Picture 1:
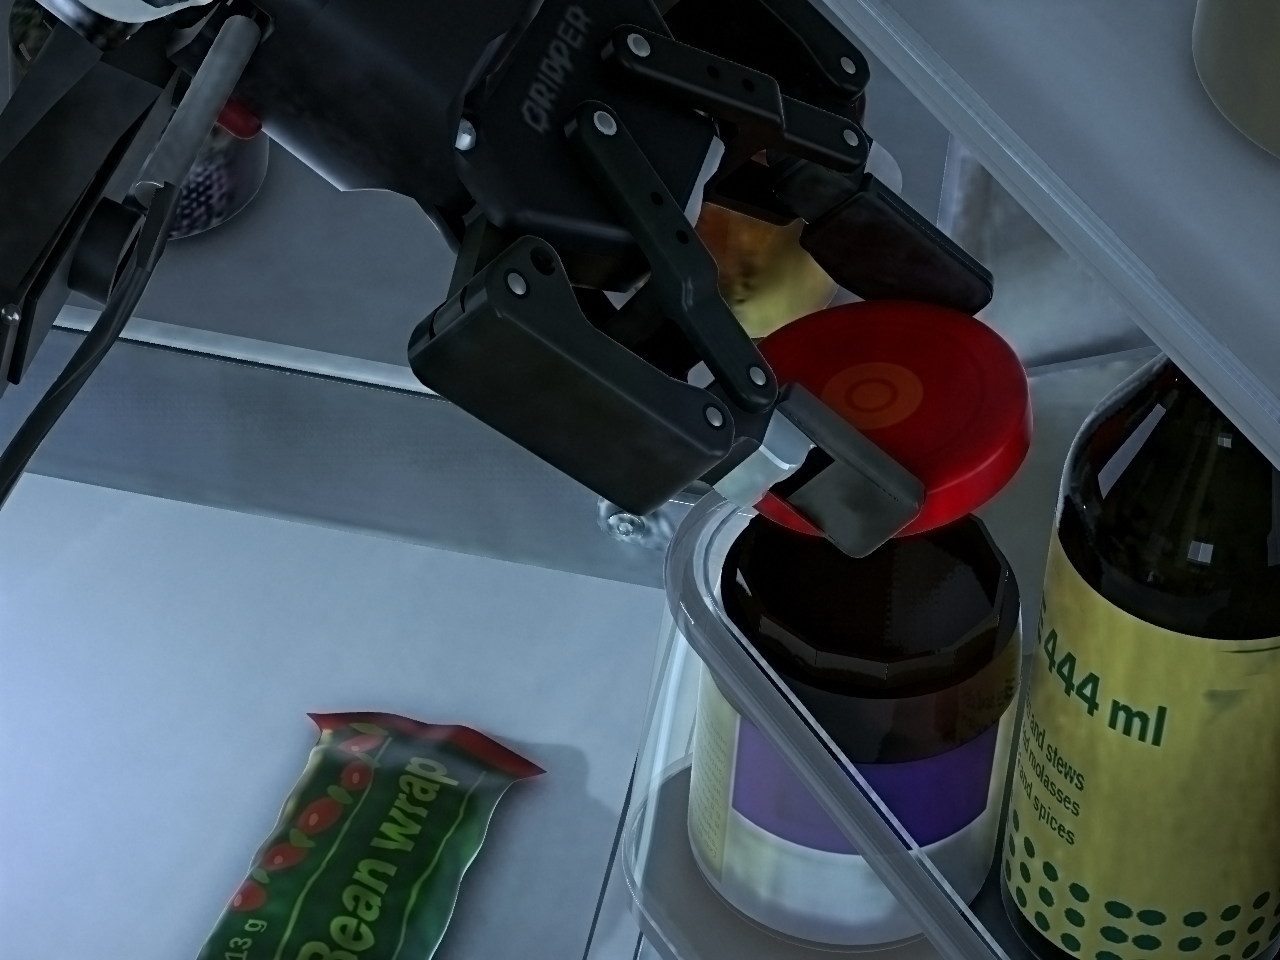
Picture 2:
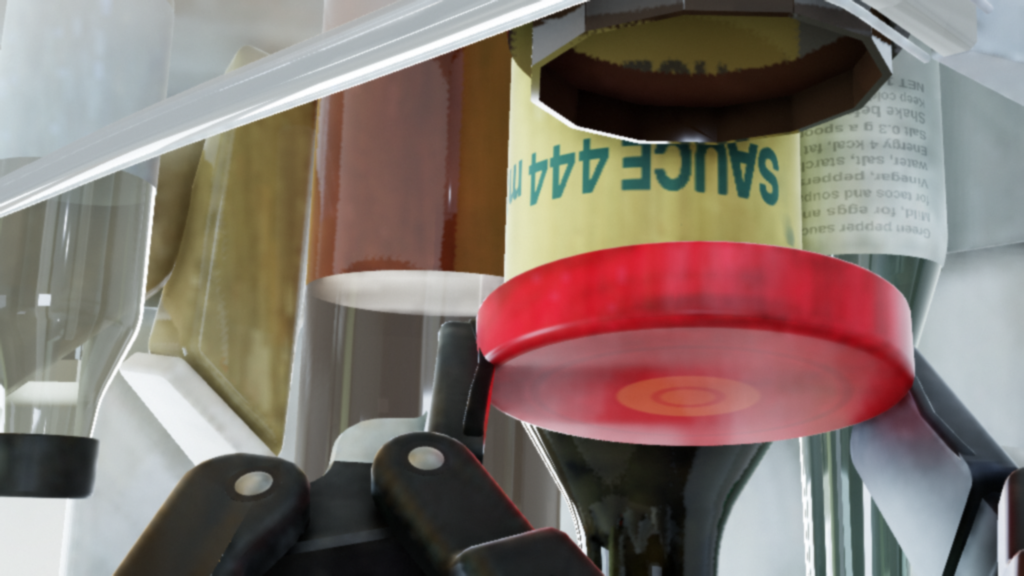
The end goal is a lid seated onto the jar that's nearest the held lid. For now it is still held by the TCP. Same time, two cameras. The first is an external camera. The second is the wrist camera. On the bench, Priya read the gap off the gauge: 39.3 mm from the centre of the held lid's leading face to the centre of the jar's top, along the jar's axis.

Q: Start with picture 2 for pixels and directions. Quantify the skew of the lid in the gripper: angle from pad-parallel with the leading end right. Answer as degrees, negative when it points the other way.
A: 1

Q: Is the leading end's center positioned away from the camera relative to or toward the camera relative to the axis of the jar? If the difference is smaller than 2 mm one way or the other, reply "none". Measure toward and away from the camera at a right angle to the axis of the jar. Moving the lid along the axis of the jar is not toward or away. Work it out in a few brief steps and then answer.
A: Picture 2: leading end at (686, 327), jar at (703, 90)
Picture 1: leading end at (876, 436), jar at (873, 565)
Let g be the gap along the axis, d the offset away from picture 2's camera, and s the offset to the right in picture 2
s ≈ -2.9 mm
In picture 2 it looks 35.5 mm out along the axis: 0.93 g + 0.36 d = 35.5
In picture 1 it looks -3.3 mm across the axis (right is positive): 0.99 d - 0.11 s = -3.3
Solving: g = 39.6 mm, d = -3.7 mm
Answer: toward

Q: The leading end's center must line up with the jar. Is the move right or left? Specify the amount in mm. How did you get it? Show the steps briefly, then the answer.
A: Leading end at (686, 327), jar at (703, 90)
Gap along the axis ≈ 39.3 mm
Pushed straight on, it lands at (684, 82)
Its miss has a component of 18.6 px left
Scale that way ≈ 6.33 px/mm
Offset = 18.6 / 6.33 = 2.9 mm
Answer: right, 2.9 mm

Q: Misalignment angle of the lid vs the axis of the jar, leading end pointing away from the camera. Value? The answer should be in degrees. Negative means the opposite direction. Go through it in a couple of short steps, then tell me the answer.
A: Leading end at (686, 327)
10 mm back along its center line: (687, 390)
If it were straight, that would be at (686, 393)
The difference has a component of 1.1 px toward the camera
At about 0.56 px/mm, that's 1.1 / 0.56 = 2.0 mm
Its tail end leans asin(2.0 / 10) = 12° that way, so its leading end points away from the camera
Answer: 12

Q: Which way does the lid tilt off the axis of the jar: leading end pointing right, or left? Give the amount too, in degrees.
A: left, 1 degree

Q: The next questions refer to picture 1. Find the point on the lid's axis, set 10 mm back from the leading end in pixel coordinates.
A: (872, 399)

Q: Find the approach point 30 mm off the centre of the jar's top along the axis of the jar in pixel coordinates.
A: (889, 461)

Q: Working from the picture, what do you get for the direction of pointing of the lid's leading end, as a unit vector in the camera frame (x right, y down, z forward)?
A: [0.13, 0.74, 0.66]

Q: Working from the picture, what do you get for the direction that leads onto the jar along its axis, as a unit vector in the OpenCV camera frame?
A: [-0.08, 0.73, 0.68]

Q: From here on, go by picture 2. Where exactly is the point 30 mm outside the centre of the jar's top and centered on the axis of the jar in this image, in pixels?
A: (705, 271)

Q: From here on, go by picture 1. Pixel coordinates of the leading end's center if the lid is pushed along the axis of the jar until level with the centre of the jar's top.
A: (856, 574)

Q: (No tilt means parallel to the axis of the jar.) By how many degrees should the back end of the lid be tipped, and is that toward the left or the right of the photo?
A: 12°, toward the right.

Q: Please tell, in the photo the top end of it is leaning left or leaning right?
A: left
